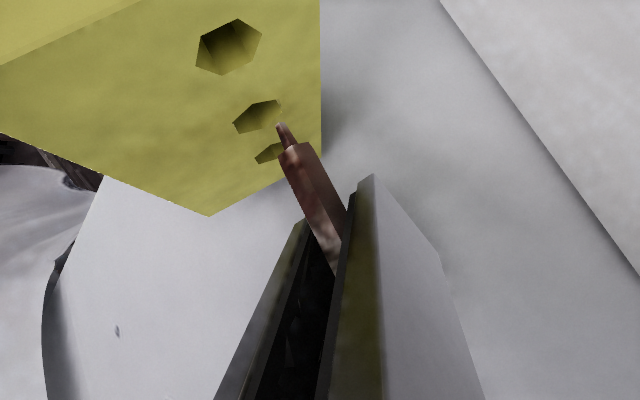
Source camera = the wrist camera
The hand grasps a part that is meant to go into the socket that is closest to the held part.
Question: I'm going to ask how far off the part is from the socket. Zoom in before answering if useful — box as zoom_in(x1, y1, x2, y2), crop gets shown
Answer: zoom_in(190, 40, 410, 260)
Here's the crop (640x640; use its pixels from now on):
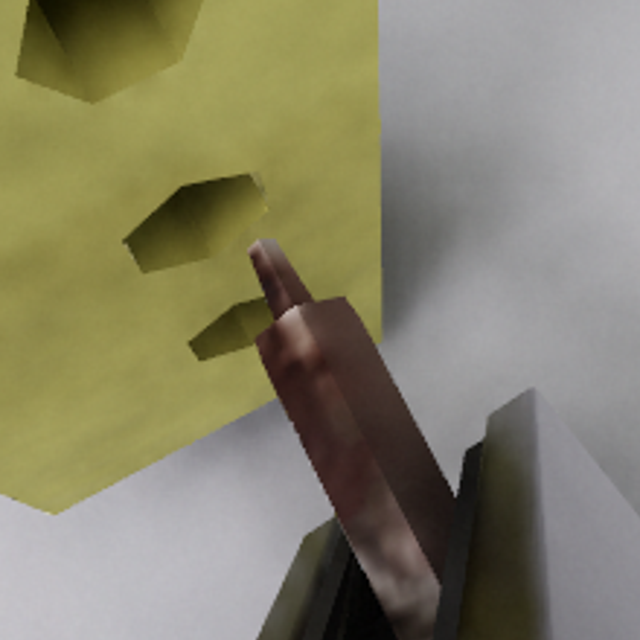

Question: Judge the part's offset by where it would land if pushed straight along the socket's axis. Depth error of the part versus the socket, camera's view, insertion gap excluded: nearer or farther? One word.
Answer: farther

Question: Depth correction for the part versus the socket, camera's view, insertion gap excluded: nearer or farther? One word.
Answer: nearer

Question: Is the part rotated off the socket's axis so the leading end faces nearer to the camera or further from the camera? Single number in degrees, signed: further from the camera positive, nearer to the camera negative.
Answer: 5

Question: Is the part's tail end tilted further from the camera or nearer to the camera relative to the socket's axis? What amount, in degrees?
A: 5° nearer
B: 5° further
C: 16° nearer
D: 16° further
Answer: A

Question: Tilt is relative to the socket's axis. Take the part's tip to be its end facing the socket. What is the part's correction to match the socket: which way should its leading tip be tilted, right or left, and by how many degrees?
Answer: Left, 2 degrees

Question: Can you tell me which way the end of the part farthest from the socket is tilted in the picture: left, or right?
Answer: Left
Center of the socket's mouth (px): [199, 224]
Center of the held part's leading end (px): [261, 247]
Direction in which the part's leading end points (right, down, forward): [-0.44, -0.86, 0.25]
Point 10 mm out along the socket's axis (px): [267, 348]
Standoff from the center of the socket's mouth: 1.9 mm
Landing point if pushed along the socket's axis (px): [249, 225]
